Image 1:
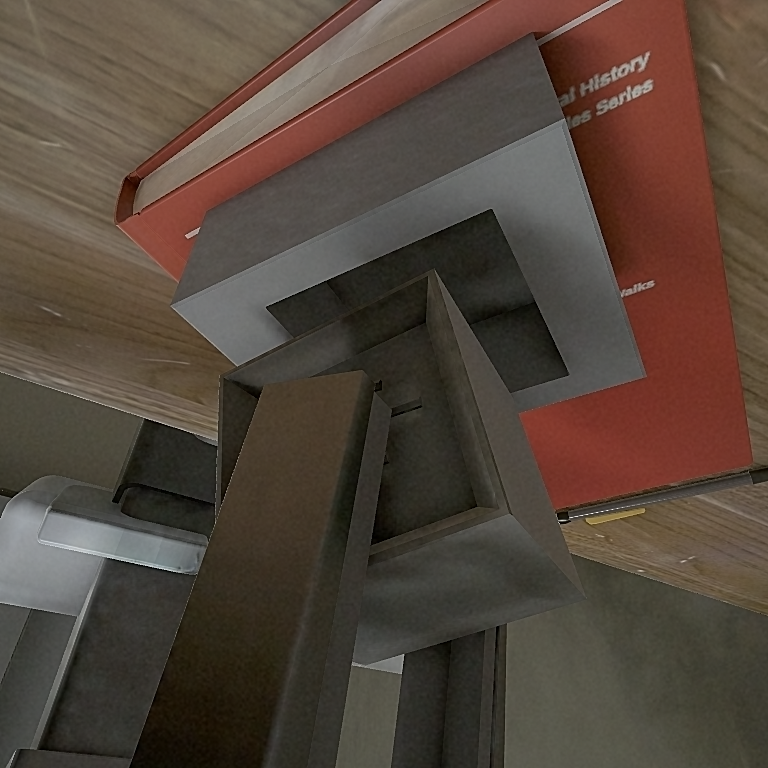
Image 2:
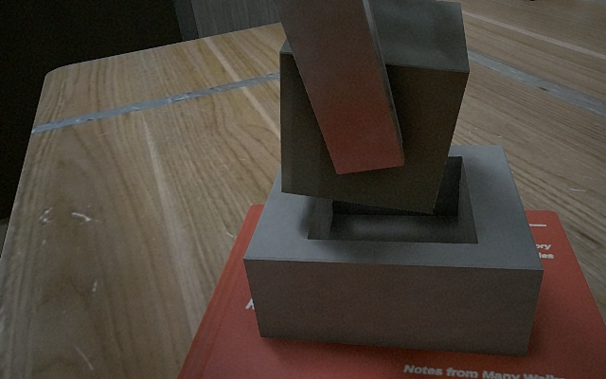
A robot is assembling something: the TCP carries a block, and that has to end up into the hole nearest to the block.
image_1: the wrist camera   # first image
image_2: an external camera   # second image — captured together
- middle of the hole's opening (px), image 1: (425, 343)
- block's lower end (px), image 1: (378, 387)
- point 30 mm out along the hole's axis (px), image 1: (428, 438)
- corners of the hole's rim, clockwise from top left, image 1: (264, 307), (491, 208), (570, 375), (382, 431)
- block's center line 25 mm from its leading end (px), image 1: (395, 475)
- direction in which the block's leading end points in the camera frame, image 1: [-0.15, -0.77, 0.62]
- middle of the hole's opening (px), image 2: (391, 194)
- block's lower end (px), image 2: (362, 158)
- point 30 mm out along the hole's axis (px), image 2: (391, 125)
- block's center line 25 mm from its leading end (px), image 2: (369, 103)
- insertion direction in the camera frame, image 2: [0.10, 0.83, 0.54]
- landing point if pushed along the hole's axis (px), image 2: (364, 187)
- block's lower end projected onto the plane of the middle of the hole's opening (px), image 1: (380, 346)

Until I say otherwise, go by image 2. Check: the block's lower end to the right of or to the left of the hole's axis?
left

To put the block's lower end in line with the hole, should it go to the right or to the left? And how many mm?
right, 10.9 mm

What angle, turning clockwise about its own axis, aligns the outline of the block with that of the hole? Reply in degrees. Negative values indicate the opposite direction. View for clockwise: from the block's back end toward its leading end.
-1.4

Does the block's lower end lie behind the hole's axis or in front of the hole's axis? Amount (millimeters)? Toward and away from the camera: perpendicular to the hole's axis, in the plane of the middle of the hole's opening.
behind, 5.0 mm

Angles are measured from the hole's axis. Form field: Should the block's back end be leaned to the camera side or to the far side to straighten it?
The back end should be leaned 6.7° to the far side.

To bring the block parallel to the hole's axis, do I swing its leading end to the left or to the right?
right

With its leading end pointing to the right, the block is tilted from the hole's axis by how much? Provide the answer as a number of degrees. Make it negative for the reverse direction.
-7.8

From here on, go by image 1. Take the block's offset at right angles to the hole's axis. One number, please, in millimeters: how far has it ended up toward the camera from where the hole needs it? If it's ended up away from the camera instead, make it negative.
-1.4 mm
